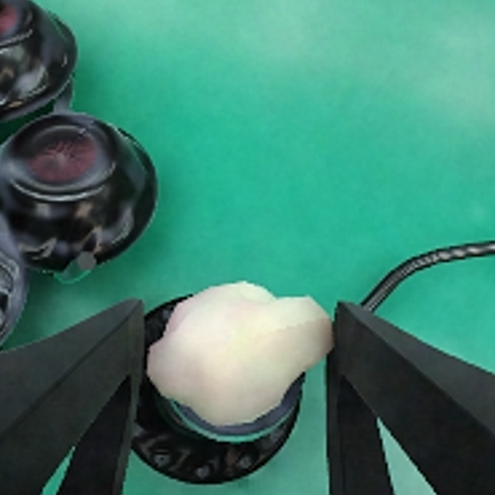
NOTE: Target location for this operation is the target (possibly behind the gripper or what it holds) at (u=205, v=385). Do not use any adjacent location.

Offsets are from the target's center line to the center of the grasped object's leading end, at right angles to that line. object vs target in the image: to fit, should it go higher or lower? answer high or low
low

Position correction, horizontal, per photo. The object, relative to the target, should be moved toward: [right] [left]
Left

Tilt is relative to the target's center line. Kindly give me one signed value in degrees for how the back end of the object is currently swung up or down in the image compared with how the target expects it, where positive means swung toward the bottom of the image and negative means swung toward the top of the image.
-11°

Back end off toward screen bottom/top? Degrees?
Toward screen top, 11°

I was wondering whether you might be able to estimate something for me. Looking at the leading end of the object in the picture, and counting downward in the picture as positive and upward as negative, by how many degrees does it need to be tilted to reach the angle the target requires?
-11°
